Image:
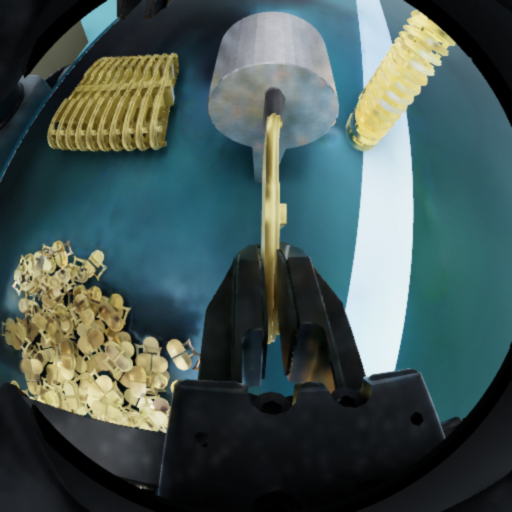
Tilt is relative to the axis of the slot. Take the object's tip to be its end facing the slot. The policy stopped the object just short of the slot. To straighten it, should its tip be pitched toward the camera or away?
Its tip should be pitched away from the camera.
